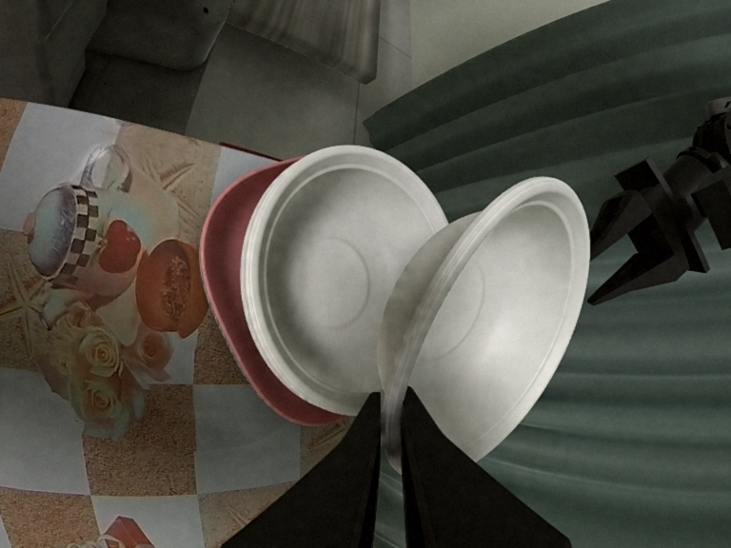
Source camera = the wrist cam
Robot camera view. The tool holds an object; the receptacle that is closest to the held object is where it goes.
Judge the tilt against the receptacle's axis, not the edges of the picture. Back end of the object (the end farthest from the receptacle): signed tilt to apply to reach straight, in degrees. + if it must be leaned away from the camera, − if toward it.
3°

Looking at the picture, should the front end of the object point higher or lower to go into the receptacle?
lower

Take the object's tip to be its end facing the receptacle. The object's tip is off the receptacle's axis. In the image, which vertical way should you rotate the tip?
Down

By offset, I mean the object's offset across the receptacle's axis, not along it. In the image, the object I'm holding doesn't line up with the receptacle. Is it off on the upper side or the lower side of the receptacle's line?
lower

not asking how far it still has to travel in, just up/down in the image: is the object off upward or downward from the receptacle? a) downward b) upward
a

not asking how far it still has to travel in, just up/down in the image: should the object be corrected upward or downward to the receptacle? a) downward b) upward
b

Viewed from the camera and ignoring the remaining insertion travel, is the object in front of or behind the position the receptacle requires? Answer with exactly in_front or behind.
behind

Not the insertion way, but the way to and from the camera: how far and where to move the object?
19.6 mm closer to the camera
